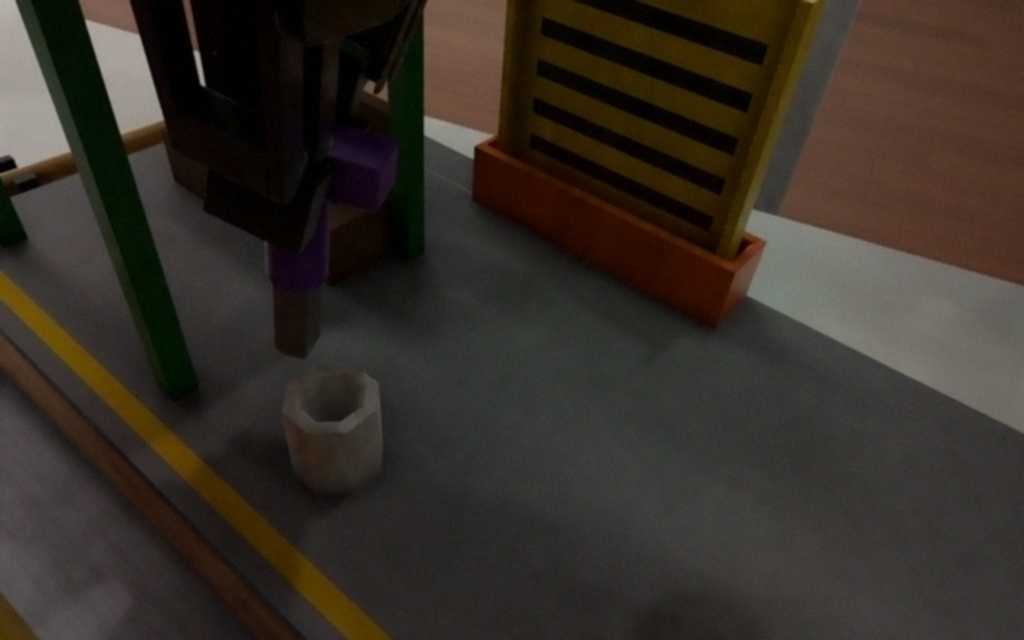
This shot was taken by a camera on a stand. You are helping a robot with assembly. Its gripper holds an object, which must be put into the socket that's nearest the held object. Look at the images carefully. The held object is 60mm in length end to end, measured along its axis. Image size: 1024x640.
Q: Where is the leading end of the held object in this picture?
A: [298, 349]
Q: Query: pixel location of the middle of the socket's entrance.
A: [331, 396]
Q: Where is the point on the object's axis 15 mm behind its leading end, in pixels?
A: [297, 304]
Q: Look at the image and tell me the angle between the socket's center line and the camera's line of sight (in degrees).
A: 42.3
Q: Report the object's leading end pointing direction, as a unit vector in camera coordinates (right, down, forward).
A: [-0.20, 0.70, 0.68]
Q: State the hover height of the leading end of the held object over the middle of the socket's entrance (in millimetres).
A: 7.9
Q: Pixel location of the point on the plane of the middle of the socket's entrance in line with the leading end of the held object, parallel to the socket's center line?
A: [302, 372]
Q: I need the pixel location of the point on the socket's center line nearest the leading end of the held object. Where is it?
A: [328, 374]
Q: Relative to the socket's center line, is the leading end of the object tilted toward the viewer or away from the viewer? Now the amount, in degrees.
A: 4.0° away
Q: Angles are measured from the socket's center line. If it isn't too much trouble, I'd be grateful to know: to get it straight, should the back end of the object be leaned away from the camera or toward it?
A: Away
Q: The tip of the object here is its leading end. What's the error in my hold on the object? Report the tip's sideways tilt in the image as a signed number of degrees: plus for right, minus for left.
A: -5.9°
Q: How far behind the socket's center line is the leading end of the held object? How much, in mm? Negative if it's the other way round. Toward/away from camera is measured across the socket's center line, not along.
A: 9.8
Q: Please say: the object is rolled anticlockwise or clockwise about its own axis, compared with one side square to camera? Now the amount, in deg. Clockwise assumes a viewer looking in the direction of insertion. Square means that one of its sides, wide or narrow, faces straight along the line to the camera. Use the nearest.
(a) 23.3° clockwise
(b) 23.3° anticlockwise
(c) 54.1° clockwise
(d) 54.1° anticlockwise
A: a
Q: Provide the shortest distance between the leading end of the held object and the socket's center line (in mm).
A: 11.4
